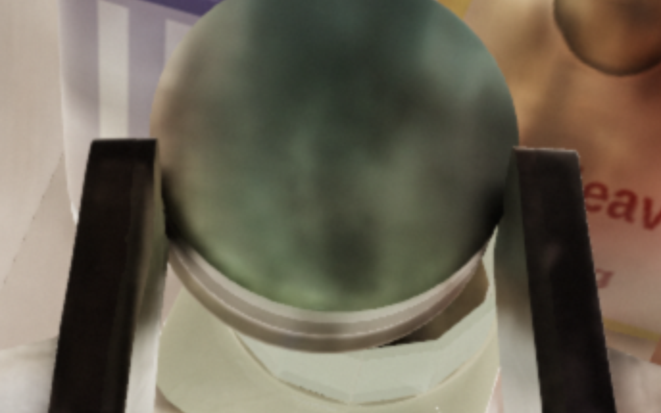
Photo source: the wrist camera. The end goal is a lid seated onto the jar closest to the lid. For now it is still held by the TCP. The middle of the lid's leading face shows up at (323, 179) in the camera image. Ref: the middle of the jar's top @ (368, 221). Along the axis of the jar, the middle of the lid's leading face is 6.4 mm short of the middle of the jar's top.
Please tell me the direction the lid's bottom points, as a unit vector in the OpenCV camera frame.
[-0.06, 0.47, 0.88]

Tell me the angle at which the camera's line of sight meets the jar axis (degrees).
33°

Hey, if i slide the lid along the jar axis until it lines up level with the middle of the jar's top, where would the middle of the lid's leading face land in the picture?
(318, 206)

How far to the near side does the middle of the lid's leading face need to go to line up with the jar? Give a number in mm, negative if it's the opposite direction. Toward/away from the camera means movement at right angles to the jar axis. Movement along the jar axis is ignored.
0.8

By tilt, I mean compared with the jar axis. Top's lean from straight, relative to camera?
11° toward the camera.
